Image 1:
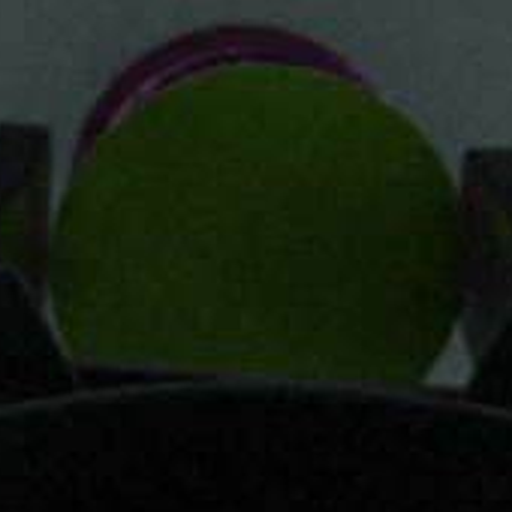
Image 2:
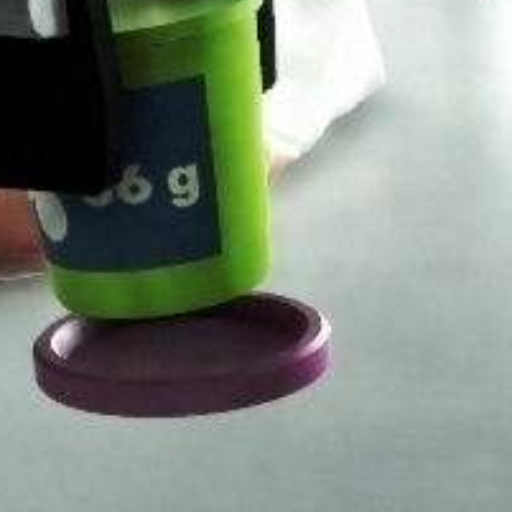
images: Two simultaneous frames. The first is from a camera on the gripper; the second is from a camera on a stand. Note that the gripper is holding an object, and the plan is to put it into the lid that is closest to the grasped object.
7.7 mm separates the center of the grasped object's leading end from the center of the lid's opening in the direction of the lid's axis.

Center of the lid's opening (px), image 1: (237, 186)
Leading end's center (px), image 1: (243, 183)
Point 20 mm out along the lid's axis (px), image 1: (239, 228)
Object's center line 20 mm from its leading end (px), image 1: (243, 217)
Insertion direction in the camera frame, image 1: [0.02, -0.17, 0.99]
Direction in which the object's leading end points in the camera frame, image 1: [0.04, -0.10, 0.99]
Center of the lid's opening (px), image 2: (180, 331)
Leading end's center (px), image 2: (163, 284)
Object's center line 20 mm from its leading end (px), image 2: (146, 164)
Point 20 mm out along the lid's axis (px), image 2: (171, 212)
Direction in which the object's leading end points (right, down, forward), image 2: [0.14, 0.96, 0.23]
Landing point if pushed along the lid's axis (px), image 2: (167, 329)
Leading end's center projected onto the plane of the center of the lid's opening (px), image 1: (242, 168)
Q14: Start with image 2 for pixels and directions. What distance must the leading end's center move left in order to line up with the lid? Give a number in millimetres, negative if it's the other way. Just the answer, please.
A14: -2.2
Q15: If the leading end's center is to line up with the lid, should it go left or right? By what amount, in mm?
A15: Right, 2.2 mm
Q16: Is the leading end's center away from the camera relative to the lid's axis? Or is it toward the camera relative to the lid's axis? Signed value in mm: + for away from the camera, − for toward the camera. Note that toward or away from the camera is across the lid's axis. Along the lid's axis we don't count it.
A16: +1.9
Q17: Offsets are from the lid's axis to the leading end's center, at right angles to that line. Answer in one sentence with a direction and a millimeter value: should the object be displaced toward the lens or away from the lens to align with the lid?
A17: It should be displaced 1.9 mm toward the lens.
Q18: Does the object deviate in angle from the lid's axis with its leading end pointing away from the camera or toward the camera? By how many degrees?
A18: Toward, 1°
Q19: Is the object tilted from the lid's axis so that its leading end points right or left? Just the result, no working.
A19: Right
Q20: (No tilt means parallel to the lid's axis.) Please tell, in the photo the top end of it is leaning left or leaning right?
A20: left
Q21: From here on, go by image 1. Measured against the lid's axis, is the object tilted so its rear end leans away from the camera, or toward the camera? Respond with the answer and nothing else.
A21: Toward
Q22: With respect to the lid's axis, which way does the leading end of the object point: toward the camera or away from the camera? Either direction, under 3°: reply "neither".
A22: Away
